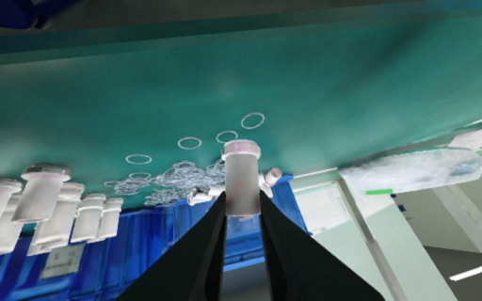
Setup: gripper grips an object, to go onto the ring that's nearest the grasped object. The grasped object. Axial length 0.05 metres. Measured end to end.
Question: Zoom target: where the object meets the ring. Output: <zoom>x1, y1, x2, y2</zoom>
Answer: <zoom>140, 80, 310, 250</zoom>
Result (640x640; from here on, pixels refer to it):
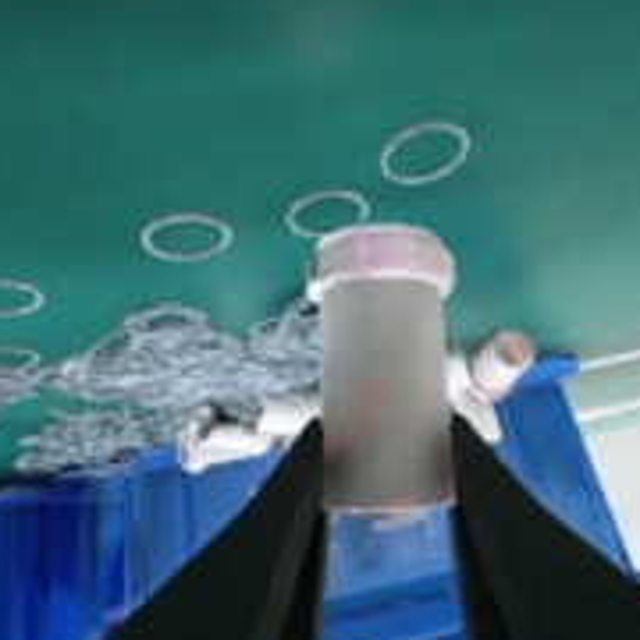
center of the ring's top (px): (424, 156)
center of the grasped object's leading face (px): (378, 246)
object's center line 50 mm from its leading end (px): (389, 502)
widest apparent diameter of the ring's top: 94 px
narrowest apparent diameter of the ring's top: 53 px
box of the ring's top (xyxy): [379, 125, 469, 183]
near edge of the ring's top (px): (419, 127)
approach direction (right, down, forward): [-0.21, -0.88, 0.43]
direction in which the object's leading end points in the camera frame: [-0.04, -0.95, 0.32]
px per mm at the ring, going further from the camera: 2.2
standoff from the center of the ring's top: 31.3 mm
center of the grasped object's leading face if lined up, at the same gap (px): (456, 260)
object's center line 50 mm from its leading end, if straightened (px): (439, 496)
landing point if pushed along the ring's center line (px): (350, 132)
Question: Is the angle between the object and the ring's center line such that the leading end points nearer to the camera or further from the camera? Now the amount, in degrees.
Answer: nearer, 5.3°
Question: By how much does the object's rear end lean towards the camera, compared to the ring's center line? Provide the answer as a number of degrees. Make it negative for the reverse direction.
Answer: -5.3
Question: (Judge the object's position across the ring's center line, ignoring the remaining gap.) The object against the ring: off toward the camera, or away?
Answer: toward the camera
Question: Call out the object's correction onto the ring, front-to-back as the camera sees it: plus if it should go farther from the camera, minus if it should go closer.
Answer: +17.9 mm
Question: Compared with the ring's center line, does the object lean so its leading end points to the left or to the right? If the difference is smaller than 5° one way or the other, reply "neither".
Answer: right
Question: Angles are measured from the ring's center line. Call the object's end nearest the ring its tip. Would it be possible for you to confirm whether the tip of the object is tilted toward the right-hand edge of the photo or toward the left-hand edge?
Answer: It is tilted toward the right-hand edge.
